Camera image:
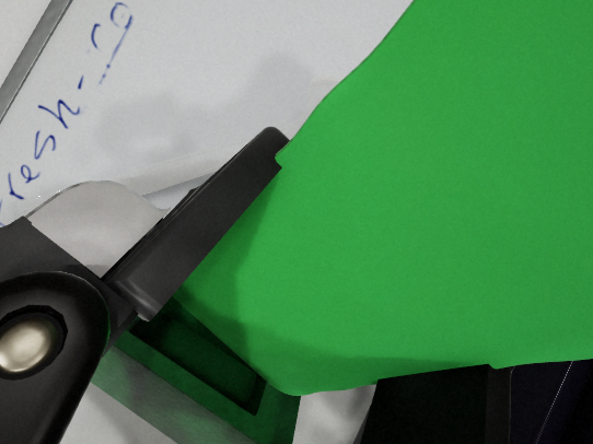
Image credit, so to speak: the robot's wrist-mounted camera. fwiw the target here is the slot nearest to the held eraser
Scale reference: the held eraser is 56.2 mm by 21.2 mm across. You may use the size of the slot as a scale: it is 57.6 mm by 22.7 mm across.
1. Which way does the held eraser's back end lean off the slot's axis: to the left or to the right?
Right
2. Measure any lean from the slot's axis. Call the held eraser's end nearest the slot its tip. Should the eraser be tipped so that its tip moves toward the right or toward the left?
Its tip should move toward the right.
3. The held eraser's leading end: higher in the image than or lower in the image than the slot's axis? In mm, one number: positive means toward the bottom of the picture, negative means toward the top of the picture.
0.2
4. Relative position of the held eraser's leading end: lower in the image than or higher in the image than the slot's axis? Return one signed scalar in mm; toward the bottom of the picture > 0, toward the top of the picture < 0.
0.2
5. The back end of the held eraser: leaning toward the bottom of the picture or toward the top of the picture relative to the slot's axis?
Down
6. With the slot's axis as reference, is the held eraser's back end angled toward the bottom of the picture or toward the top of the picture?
Down
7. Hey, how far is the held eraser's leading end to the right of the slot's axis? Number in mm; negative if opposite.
5.8
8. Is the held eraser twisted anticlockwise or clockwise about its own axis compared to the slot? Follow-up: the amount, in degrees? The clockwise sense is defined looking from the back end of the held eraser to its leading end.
Clockwise, 1°
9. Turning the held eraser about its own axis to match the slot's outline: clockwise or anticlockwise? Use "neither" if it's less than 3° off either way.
neither
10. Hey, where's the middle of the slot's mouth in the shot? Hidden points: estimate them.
(201, 342)
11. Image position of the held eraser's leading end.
(236, 315)
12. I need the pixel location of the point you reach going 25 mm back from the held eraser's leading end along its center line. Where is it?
(279, 291)
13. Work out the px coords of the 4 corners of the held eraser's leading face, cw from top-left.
(200, 248), (296, 336), (277, 393), (162, 290)
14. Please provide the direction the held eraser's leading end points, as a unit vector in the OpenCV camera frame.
[-0.54, 0.55, 0.64]
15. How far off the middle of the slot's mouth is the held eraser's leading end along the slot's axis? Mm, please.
22.5 mm
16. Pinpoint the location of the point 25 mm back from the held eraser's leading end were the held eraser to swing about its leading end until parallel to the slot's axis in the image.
(265, 271)
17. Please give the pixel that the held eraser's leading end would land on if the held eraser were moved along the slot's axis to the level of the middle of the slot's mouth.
(216, 345)
